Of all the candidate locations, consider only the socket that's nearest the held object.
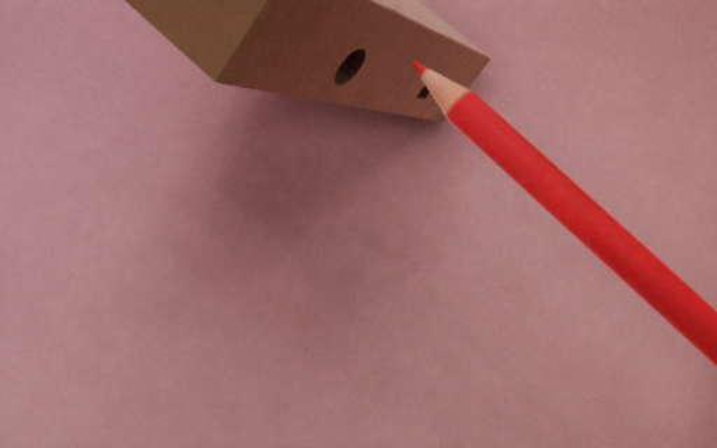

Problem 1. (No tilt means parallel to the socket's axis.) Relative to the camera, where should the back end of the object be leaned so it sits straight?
Toward the camera
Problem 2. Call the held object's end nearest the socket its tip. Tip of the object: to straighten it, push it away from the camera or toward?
Away
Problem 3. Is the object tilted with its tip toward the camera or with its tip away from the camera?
It's tilted 2.8° with its tip toward the camera.
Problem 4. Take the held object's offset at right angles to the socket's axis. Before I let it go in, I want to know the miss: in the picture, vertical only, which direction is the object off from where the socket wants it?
Up
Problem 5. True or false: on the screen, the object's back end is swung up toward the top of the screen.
False
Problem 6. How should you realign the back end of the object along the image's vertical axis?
Tilt it up
